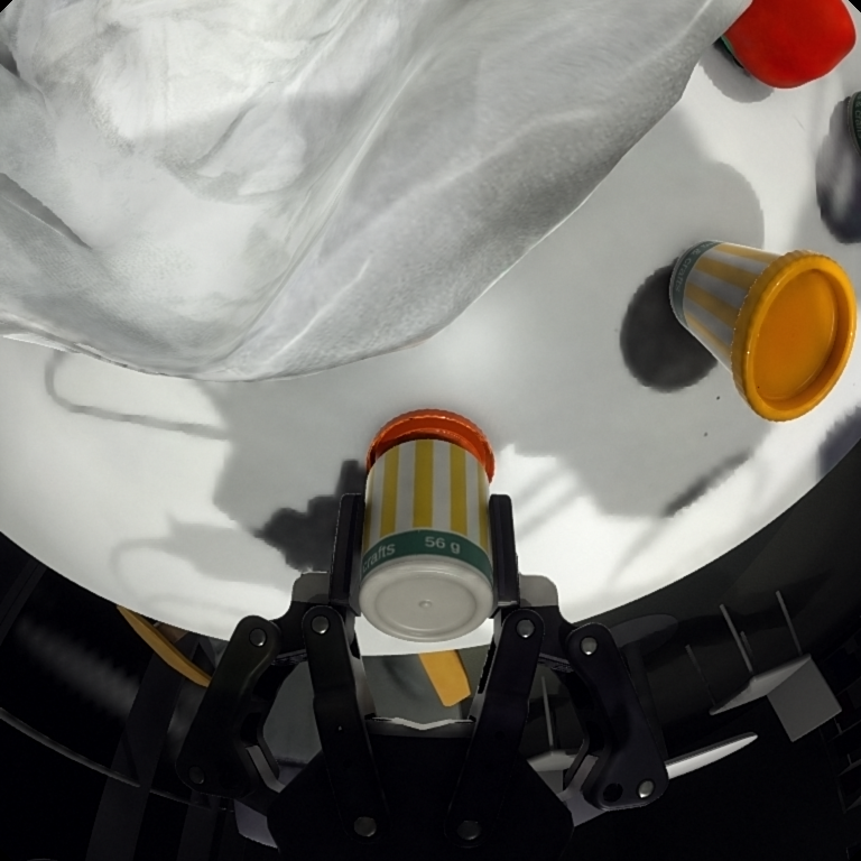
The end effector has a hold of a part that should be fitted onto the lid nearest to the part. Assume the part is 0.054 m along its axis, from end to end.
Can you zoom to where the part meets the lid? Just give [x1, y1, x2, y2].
[270, 320, 580, 630]
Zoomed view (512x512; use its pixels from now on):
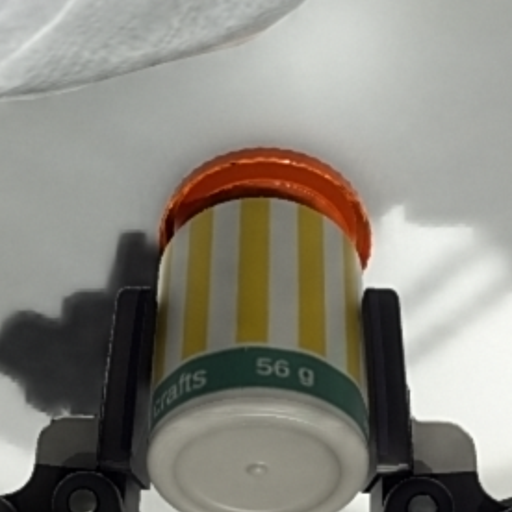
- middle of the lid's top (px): (264, 252)
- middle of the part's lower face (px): (260, 284)
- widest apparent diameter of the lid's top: 176 px
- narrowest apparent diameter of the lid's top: 135 px
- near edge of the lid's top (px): (266, 179)
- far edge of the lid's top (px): (263, 315)
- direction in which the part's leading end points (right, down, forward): [0.01, -0.48, 0.87]
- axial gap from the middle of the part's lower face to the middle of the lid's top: 11.4 mm
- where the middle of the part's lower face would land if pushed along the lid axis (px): (261, 253)
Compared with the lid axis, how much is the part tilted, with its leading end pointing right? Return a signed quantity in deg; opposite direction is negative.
0
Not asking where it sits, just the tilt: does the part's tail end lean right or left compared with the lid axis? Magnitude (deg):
0°
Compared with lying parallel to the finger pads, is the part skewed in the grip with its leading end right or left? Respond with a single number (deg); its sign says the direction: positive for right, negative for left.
-1
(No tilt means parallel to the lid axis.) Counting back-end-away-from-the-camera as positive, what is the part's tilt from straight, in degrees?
-4 degrees
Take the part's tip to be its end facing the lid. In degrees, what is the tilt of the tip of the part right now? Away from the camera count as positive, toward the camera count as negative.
+4°
